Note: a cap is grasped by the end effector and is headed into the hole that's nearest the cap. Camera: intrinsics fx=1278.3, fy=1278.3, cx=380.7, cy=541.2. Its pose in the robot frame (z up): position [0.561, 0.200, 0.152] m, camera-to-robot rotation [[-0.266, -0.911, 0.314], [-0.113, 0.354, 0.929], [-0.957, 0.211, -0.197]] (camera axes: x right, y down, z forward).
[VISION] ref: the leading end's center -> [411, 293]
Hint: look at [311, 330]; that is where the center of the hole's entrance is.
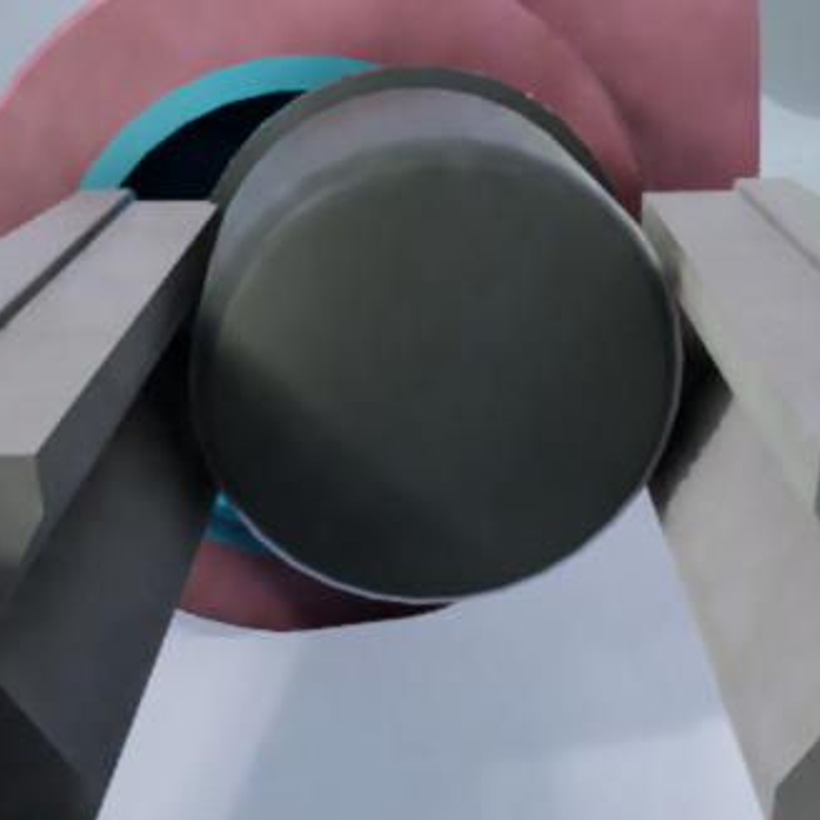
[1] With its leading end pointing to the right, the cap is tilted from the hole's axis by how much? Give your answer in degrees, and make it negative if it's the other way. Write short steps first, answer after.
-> Leading end at [411, 293]
20 mm back along its center line: [432, 370]
If it were straight, that would be at [431, 371]
The difference has a component of 1.7 px to the right
At about 13.6 px/mm, that's 1.7 / 13.6 = 0.1 mm
Its rear end leans asin(0.1 / 20) = 0° that way
=> 0

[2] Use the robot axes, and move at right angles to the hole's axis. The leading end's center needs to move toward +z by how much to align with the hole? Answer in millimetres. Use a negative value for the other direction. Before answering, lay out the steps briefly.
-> Move to the right ≈ -9.3 mm, along [-0.16, -0.16, -0.97]
Move further from the camera ≈ 3.8 mm, along [-0.69, 0.73, -0.01]
z: -9.3 × -0.97 + 3.8 × -0.01 = 9.0 mm
=> 9.0

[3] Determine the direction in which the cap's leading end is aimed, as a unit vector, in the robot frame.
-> [0.71, 0.67, -0.22]

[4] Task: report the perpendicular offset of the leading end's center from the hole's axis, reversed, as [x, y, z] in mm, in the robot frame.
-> [-1.1, 4.2, 9.0]

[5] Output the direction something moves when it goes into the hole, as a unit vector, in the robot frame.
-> [0.71, 0.67, -0.22]

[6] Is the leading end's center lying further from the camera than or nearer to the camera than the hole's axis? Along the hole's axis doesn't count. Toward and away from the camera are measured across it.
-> nearer

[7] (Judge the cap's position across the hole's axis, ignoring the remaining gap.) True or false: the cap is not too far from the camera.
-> True
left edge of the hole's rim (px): [84, 357]
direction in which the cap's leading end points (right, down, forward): [-0.06, -0.46, 0.89]
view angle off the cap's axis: 17°
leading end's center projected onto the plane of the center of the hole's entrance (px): [408, 278]
